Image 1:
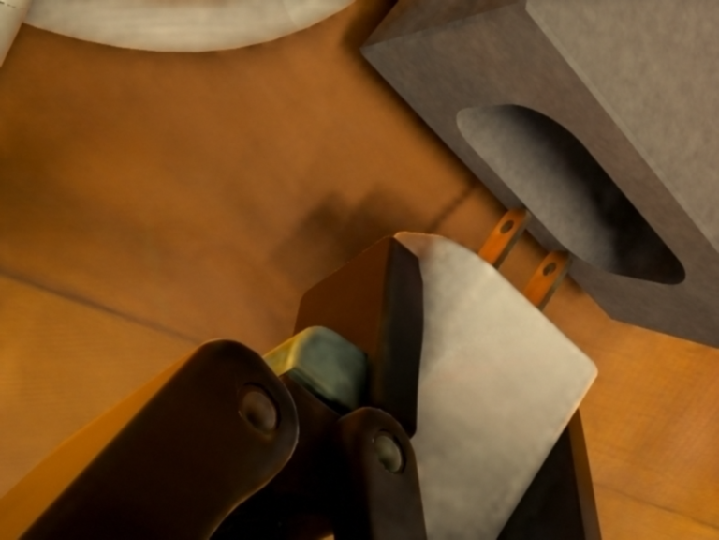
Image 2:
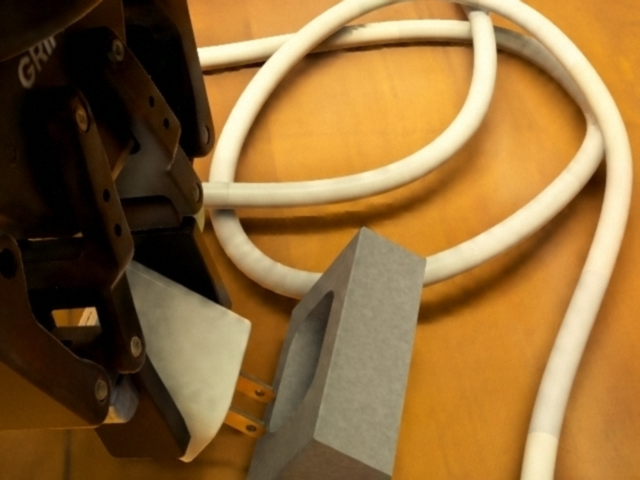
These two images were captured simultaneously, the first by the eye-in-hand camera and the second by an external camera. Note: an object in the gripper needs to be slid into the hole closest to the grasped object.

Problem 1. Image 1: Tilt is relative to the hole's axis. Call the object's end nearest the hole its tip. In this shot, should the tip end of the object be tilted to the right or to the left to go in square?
It should be tilted to the right.
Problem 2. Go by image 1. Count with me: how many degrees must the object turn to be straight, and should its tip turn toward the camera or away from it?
2 degrees, toward the camera.
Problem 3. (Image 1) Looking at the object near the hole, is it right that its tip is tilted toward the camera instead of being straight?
No
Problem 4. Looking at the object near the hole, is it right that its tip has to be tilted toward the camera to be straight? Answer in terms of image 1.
Yes
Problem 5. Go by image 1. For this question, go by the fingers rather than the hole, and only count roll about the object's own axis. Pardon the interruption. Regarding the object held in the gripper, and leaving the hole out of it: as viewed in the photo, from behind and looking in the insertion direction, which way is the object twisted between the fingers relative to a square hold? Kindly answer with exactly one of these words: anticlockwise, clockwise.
anticlockwise
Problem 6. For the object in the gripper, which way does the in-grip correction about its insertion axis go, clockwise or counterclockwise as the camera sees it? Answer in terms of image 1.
clockwise
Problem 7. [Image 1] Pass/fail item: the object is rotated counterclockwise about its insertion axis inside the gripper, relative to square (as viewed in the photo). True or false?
True
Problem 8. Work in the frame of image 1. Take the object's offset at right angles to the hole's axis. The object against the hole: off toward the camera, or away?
away
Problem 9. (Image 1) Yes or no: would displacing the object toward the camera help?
Yes
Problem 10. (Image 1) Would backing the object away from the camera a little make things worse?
Yes
